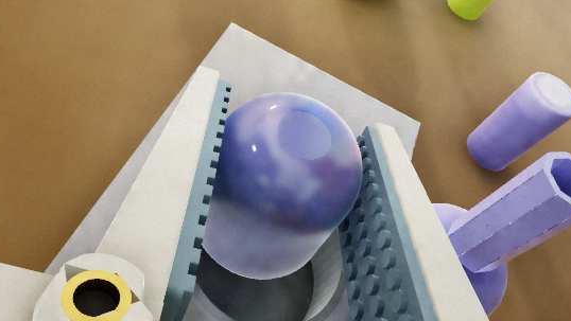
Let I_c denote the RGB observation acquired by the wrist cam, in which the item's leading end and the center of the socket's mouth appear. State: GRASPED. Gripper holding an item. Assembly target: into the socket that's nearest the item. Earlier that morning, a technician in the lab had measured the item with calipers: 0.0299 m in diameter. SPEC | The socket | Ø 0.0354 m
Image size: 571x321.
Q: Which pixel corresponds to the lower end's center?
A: (256, 214)

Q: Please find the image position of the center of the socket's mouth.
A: (267, 243)

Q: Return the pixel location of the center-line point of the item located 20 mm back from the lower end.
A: (283, 169)

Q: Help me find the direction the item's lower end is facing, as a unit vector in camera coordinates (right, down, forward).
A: [-0.30, 0.61, 0.74]

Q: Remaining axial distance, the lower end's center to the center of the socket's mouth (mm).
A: 2.1 mm

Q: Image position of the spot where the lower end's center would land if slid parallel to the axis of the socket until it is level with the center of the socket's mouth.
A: (253, 218)

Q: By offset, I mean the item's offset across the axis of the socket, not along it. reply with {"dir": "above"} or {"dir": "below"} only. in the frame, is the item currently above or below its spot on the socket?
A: {"dir": "above"}

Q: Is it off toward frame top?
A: Yes

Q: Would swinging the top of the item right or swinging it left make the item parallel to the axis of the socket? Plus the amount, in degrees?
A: 1 degree right

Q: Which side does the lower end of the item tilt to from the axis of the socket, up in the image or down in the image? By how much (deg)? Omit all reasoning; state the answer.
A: 1 degree down

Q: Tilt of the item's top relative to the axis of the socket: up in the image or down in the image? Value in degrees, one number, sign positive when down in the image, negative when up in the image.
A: -1
